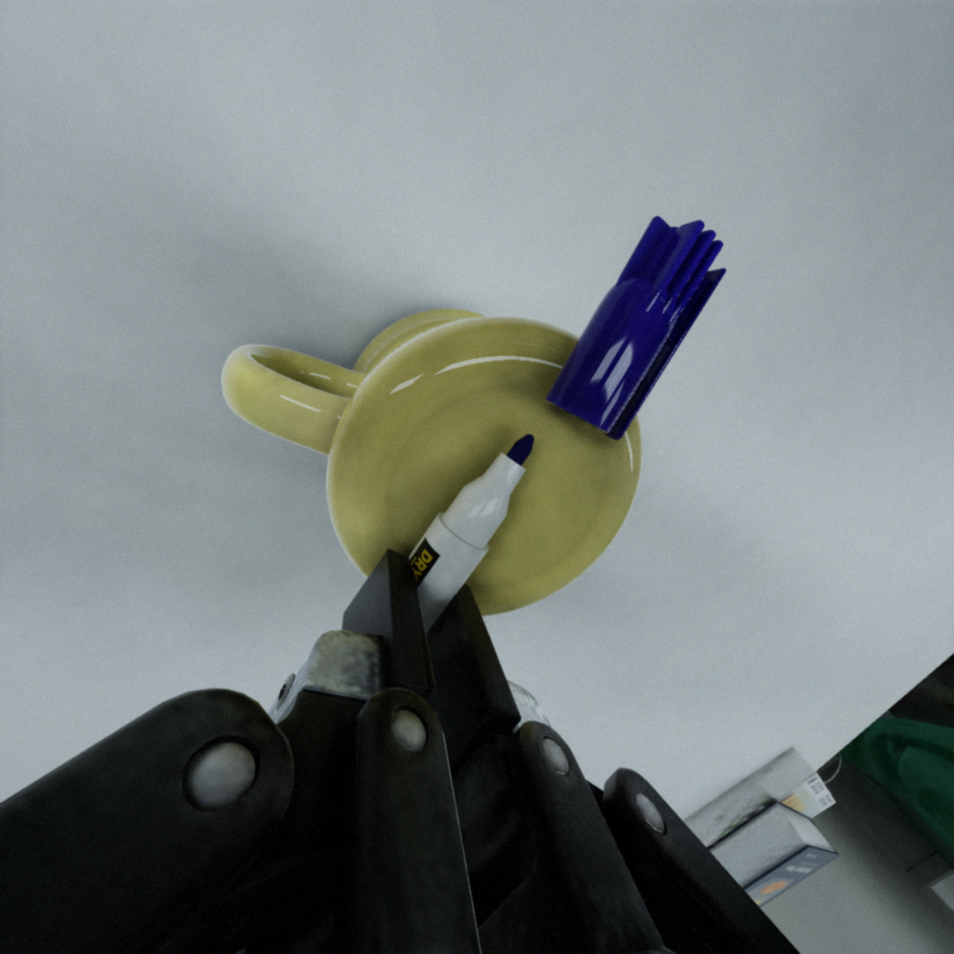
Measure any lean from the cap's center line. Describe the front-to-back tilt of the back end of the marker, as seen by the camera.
Leaning toward the camera
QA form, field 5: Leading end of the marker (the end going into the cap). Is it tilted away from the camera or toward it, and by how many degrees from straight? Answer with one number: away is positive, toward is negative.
10°
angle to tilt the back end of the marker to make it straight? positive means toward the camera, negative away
-10°
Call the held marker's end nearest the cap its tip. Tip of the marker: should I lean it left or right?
Left.
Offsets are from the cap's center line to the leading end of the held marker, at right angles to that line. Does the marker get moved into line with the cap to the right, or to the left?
right
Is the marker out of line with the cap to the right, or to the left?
left
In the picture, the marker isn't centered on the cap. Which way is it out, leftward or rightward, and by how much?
Leftward, 6.4 mm
